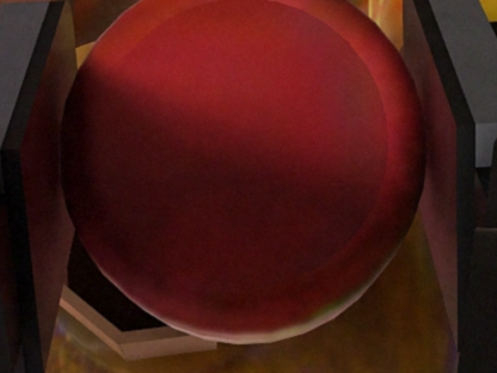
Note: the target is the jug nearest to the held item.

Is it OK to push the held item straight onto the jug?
No. Tilt the held item's rear end 4.8° up in the image, pivoting on its bottom. Shift the held item 11.0 mm left. Then slide it straight on.

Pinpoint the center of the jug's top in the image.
(156, 221)

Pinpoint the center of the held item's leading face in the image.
(246, 174)

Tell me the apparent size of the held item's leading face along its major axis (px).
330 px

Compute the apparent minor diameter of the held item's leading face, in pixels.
324 px

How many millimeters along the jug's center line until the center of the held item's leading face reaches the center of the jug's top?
Hard to tell from nearly end-on: probably 8 to 27 mm. A look from the side would settle it.

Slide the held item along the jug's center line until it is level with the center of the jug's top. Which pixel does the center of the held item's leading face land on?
(245, 217)

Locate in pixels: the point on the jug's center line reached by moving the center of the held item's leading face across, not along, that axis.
(145, 178)
